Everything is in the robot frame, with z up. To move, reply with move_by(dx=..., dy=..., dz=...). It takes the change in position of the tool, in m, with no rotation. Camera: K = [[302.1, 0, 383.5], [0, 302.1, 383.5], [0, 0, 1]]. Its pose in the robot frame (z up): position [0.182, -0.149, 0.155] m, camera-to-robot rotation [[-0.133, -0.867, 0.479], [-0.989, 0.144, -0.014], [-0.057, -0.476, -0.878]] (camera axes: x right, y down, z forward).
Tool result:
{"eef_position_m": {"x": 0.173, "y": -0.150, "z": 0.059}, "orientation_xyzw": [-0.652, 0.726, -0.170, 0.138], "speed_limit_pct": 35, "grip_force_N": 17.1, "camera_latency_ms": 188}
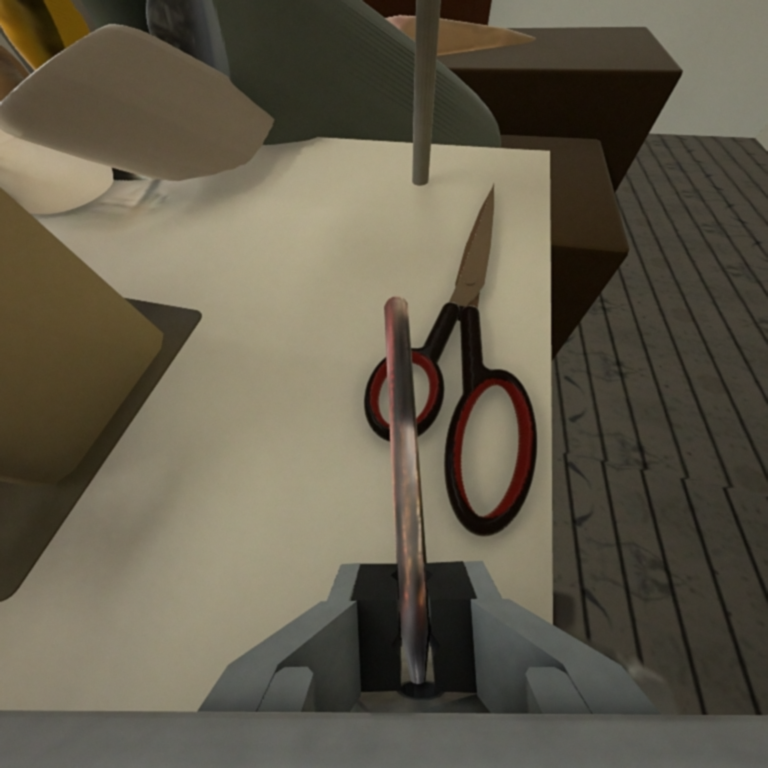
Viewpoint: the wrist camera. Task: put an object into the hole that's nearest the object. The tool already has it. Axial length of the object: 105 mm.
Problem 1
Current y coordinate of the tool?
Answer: -0.150 m
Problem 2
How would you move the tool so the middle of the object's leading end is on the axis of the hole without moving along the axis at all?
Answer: move_by(dx=0.000, dy=0.000, dz=0.000)
